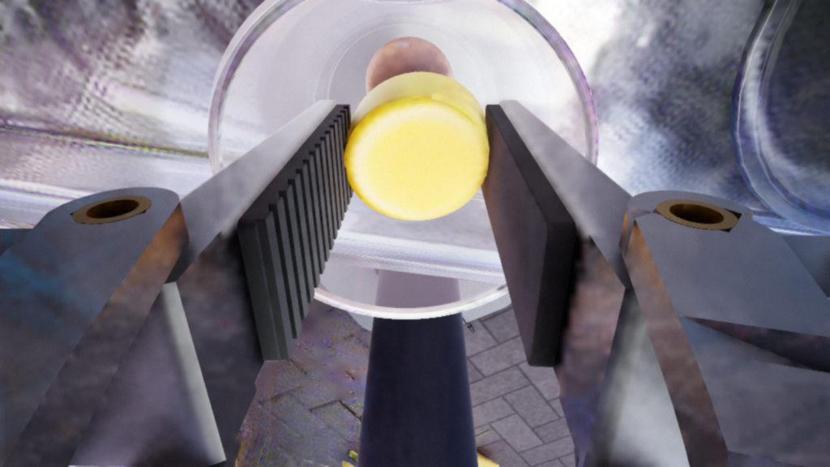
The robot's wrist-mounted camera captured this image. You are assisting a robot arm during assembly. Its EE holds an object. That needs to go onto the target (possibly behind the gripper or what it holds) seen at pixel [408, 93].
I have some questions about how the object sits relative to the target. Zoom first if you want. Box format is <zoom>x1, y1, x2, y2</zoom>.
<zoom>290, 30, 520, 260</zoom>
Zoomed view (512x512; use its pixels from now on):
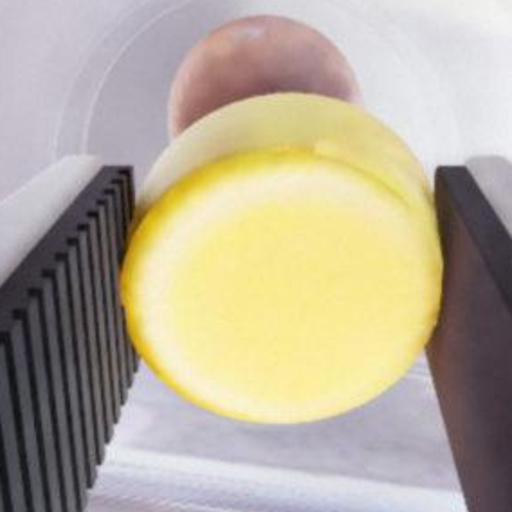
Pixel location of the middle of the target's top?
(263,142)
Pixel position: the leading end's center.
(283,233)
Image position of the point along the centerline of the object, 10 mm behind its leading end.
(283,283)
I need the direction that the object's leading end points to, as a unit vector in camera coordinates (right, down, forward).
[0.01, -0.66, 0.75]
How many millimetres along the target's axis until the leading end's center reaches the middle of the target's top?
17 mm
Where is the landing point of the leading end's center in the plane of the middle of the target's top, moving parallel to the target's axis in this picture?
(283,179)
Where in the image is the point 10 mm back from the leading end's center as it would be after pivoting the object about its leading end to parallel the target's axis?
(283,272)
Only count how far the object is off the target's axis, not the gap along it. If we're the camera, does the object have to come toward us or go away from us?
toward us
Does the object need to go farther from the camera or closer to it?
Closer to the camera, by 4 mm.
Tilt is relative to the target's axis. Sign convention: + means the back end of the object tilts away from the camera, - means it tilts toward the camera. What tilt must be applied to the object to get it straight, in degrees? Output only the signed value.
-7
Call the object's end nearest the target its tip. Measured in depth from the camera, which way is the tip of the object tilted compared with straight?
Toward the camera
